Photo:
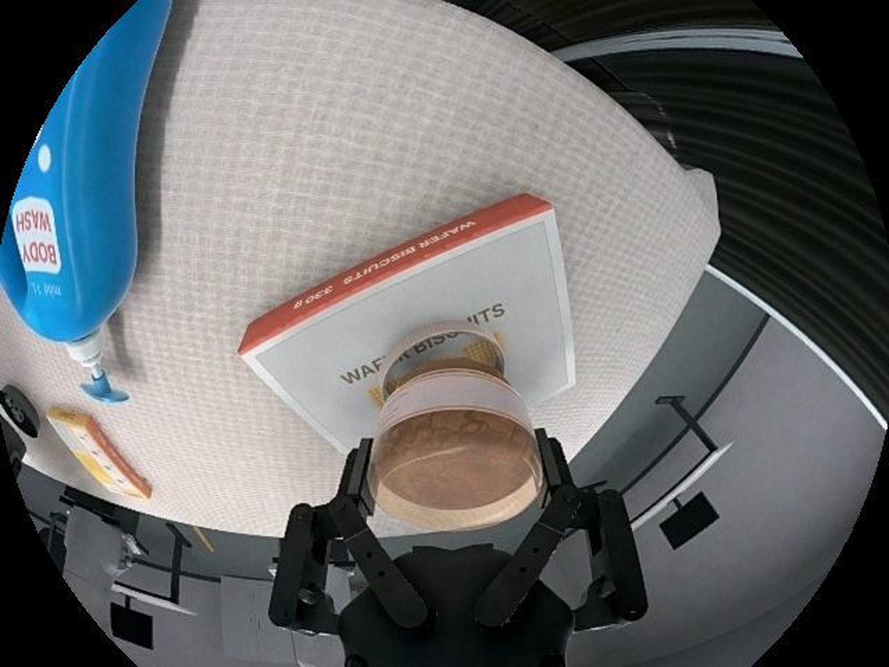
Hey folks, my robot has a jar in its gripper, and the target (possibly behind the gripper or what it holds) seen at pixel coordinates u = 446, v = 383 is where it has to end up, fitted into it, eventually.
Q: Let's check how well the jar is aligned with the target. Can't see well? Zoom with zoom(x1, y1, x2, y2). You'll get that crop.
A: zoom(290, 210, 600, 520)
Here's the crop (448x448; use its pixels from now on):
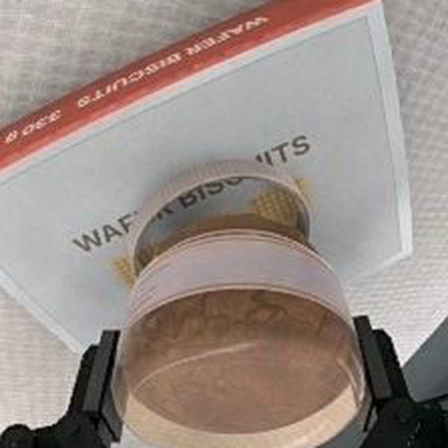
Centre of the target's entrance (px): (225, 251)
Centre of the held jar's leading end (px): (236, 288)
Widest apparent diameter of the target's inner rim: 175 px
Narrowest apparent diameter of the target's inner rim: 119 px
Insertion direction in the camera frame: [-0.27, -0.57, 0.78]
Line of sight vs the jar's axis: 42.9 degrees
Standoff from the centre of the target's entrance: 18.6 mm
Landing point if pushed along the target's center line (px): (224, 257)
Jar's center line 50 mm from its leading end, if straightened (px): (277, 391)

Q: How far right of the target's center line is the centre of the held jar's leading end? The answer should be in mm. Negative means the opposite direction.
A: -1.5

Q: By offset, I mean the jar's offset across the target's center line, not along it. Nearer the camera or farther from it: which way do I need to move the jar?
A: Nearer the camera.

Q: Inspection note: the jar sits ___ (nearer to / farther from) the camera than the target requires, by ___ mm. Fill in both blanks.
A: Farther from, 3.7 mm

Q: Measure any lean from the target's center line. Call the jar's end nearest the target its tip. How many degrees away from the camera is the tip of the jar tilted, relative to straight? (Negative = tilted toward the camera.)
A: 11.3°

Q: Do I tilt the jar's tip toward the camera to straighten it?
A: Yes.
